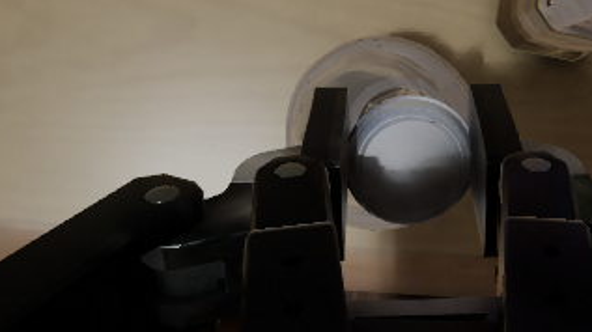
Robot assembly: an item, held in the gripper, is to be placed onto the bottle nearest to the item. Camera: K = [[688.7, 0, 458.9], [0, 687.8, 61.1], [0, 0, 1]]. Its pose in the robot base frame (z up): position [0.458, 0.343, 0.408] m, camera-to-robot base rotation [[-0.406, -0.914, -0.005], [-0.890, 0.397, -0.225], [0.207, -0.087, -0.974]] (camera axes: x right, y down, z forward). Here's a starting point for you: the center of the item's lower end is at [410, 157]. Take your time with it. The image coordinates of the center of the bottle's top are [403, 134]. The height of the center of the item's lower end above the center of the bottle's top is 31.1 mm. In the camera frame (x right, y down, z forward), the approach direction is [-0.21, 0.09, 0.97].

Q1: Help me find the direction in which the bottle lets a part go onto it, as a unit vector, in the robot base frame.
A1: [0.00, 0.00, -1.00]
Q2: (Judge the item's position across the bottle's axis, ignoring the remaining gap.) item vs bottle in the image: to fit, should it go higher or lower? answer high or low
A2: high
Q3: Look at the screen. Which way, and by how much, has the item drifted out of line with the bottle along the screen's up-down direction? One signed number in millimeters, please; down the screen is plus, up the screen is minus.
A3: +4.7 mm
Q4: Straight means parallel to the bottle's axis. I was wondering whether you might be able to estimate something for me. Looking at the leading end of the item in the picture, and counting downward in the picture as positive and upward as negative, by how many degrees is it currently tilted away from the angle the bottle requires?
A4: -5°
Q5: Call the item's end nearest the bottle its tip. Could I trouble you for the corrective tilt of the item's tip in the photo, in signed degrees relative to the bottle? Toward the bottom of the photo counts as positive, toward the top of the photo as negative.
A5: +5°
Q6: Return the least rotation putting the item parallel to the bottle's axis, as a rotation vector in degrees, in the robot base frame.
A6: [8, 2, 0]
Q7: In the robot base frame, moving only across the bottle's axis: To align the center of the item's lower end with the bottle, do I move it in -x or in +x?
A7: +x
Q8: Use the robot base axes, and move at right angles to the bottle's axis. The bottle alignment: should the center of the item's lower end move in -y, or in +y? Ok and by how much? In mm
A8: 4.1 mm -y
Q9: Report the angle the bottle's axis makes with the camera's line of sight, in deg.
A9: 7
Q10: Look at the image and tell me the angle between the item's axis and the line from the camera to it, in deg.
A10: 8
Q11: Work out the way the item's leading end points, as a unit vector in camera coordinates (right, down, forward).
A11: [-0.10, 0.00, 0.99]
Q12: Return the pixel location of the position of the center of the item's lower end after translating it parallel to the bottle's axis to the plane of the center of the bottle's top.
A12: [394, 151]
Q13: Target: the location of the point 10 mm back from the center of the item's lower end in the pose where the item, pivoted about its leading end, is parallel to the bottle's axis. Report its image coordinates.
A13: [416, 159]
